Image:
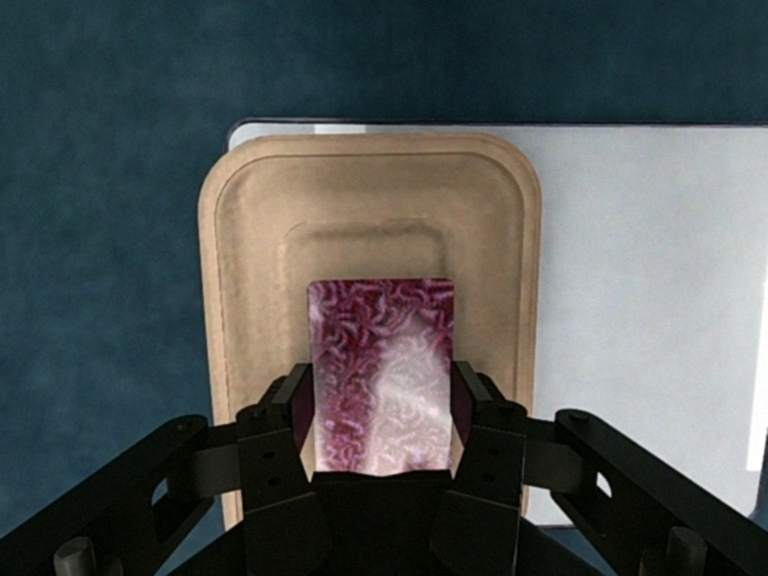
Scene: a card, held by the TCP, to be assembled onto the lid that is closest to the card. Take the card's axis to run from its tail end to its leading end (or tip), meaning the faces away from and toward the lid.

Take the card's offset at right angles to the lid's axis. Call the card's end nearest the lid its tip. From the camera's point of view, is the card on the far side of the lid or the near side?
The far side
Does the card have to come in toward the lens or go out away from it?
in
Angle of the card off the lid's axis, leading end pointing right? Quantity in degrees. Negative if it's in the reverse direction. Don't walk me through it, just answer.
0
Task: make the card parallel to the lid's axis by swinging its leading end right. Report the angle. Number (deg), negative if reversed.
0
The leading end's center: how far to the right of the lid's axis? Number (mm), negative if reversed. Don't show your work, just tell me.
6.2
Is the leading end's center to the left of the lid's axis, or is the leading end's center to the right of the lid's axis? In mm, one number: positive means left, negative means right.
-6.2
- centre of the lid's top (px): (371, 378)
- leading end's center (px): (385, 384)
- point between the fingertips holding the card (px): (382, 387)
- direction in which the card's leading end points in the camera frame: [-0.01, -0.18, 0.98]
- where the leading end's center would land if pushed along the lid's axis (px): (385, 380)
